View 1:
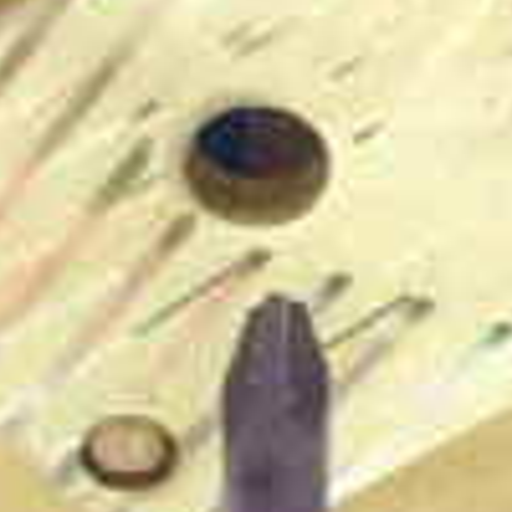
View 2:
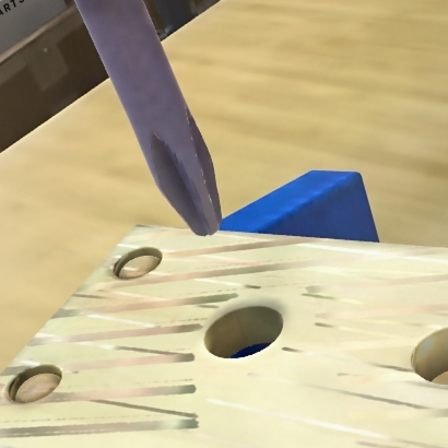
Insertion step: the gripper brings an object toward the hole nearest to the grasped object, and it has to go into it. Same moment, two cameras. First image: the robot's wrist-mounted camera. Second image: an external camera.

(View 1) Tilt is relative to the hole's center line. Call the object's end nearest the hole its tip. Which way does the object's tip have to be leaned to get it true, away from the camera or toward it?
Away

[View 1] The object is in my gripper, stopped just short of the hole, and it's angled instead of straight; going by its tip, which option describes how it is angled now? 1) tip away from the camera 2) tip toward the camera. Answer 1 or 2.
2

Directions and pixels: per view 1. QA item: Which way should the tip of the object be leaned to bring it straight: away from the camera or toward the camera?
The tip should be leaned 3° away from the camera.

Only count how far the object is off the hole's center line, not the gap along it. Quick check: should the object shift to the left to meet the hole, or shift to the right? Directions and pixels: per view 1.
It should shift to the left.
